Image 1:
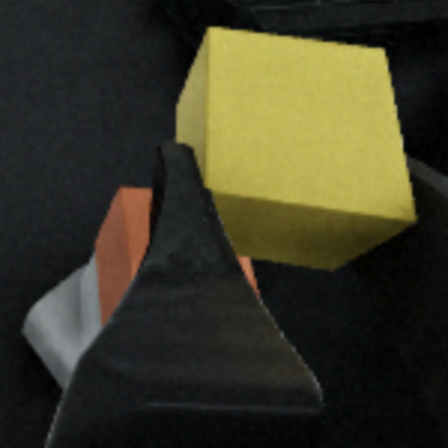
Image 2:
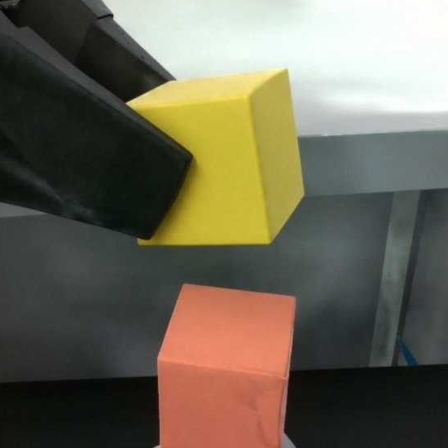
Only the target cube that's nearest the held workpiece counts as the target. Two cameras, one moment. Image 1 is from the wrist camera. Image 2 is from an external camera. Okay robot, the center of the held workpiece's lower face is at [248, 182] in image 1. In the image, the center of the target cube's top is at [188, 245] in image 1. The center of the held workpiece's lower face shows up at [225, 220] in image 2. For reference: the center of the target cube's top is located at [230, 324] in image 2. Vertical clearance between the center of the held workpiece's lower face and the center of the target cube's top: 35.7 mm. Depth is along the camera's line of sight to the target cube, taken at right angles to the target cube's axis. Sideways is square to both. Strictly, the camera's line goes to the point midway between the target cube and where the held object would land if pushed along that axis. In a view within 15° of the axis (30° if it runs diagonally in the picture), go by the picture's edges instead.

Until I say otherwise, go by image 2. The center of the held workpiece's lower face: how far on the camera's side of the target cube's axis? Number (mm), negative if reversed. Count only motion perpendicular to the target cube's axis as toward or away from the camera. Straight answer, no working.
1.8

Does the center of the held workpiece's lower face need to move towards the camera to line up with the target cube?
no

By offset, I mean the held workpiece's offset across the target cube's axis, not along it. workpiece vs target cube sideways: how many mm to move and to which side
2.4 mm, right

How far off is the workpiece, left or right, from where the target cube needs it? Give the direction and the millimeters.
2.4 mm left

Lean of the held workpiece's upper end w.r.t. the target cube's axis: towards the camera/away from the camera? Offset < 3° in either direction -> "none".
away

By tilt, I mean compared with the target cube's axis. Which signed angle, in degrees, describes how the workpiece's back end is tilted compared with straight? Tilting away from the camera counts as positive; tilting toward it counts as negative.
+11.5°

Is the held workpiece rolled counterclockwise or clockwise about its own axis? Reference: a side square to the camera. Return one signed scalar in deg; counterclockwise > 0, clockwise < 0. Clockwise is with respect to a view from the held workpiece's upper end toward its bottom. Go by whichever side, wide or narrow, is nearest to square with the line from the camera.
-22.2

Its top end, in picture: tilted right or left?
left

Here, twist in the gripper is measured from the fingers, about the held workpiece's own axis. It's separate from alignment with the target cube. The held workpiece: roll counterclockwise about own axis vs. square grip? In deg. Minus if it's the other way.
-6.9

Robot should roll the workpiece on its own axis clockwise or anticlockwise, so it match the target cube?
anticlockwise

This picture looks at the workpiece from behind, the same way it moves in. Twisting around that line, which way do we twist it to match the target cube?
Counterclockwise.
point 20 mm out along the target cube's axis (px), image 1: [213, 208]
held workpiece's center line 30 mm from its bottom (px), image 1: [292, 124]
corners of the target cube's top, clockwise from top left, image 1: [119, 185], [231, 192], [266, 314], [135, 311]
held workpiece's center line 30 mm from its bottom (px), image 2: [207, 106]
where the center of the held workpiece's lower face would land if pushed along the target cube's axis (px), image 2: [222, 328]
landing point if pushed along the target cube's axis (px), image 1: [197, 253]
